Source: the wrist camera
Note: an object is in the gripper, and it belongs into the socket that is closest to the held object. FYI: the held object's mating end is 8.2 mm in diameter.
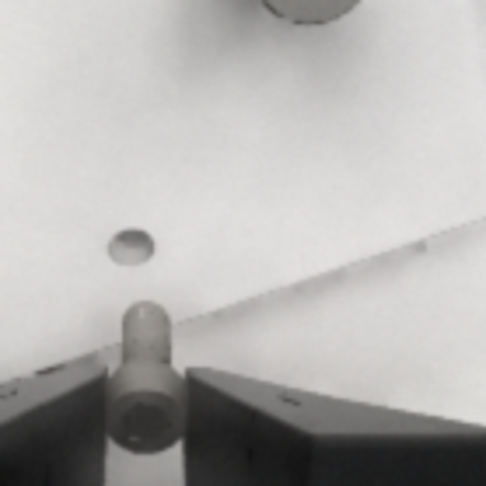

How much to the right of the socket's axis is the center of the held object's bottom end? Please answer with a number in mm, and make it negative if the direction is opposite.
+1
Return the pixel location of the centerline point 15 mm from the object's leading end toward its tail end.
(146, 371)
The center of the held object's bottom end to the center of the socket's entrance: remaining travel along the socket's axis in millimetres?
23 mm
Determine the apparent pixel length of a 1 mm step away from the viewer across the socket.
4.1
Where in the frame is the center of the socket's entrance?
(131, 248)
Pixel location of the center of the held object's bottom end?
(146, 320)
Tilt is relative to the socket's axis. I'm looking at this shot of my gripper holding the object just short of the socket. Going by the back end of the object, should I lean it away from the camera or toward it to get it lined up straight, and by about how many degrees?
Away from the camera, 8°
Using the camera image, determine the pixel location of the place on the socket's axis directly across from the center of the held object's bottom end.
(143, 328)
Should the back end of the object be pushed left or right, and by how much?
Right, 5°
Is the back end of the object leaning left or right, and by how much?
Left, 5°
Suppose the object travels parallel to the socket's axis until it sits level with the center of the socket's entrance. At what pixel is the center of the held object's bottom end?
(133, 241)
